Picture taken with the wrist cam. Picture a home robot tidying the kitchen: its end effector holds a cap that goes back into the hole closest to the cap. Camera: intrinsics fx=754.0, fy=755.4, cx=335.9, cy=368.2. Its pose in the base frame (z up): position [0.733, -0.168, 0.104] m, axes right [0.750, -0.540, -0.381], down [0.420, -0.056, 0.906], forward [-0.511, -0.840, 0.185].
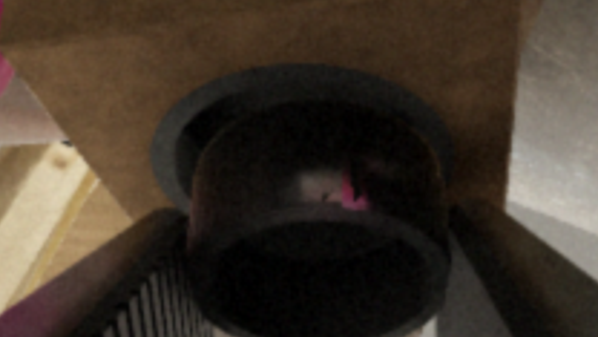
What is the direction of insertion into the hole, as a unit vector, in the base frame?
[-0.59, -0.24, -0.77]

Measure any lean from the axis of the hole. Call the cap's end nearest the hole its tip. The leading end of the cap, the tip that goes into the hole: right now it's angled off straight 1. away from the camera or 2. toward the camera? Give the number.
1

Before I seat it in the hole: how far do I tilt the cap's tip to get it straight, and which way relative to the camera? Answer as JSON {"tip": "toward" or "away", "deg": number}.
{"tip": "toward", "deg": 6}

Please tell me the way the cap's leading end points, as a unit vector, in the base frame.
[-0.62, -0.32, -0.72]

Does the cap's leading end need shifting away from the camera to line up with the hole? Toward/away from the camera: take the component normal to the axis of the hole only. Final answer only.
yes

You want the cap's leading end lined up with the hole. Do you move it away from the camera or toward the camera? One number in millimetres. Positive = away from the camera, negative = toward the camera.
1.8

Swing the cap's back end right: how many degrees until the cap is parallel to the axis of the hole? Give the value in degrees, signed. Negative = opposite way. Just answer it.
0

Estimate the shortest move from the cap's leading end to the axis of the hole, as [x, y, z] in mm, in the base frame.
[-2.2, -0.2, 1.8]

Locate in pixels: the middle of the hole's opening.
(303, 173)

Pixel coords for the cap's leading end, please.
(318, 187)

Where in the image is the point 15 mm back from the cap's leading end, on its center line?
(319, 276)

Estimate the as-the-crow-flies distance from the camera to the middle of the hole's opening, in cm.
11.4 cm

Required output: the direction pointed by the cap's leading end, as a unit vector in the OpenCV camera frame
[-0.02, -0.89, 0.45]

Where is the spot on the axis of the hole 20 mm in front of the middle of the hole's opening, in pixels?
(304, 296)

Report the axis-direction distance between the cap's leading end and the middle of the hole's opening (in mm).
3.8 mm

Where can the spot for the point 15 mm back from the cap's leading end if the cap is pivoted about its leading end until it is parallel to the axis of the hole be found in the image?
(320, 282)

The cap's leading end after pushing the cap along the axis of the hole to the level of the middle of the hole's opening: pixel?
(318, 165)
